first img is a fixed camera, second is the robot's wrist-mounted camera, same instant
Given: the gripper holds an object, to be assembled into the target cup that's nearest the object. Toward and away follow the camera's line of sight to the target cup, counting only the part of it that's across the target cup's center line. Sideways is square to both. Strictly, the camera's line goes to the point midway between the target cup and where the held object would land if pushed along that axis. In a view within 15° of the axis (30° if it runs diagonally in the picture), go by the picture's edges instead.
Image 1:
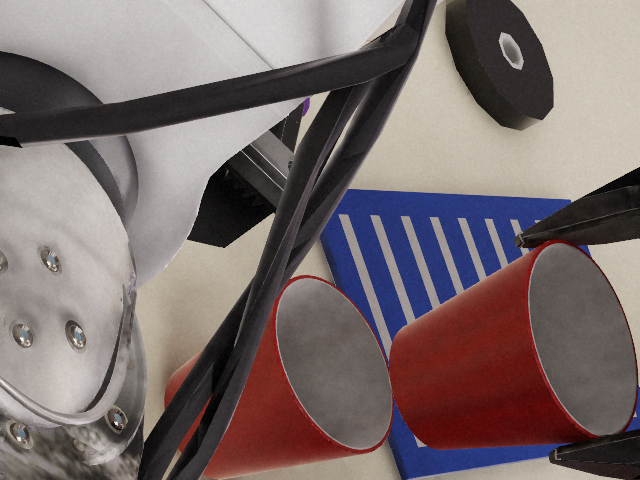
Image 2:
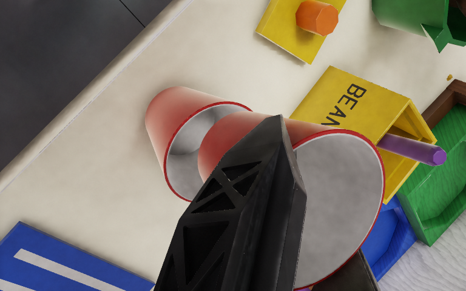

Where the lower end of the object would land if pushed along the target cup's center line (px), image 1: (342,423)
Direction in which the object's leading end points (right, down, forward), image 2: [-0.46, -0.35, 0.81]
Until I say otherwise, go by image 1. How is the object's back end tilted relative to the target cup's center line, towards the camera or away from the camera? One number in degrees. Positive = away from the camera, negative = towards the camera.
-2
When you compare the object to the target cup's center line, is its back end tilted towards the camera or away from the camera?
Towards
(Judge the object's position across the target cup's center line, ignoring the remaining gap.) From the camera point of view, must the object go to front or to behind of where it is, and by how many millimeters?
To behind, 10 mm
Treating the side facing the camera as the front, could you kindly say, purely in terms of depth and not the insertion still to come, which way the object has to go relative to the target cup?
Toward the back
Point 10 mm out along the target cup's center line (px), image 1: (363,350)
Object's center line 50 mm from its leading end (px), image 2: (318,215)
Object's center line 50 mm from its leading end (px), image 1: (584,339)
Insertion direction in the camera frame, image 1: [-0.77, 0.38, 0.52]
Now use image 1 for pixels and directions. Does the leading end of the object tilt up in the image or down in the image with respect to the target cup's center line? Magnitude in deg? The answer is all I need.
Up, 6°
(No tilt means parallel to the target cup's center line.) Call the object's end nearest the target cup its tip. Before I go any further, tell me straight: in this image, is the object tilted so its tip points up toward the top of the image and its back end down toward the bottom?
Yes
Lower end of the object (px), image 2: (238,153)
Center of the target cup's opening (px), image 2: (216,155)
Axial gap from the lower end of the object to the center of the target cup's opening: 3.0 cm
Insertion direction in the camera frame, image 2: [-0.51, -0.43, 0.75]
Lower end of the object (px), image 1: (427,386)
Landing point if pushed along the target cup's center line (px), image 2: (204,124)
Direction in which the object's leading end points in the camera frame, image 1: [-0.78, 0.28, 0.56]
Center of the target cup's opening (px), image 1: (335,362)
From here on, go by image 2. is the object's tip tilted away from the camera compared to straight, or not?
yes
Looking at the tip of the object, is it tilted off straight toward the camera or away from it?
Away
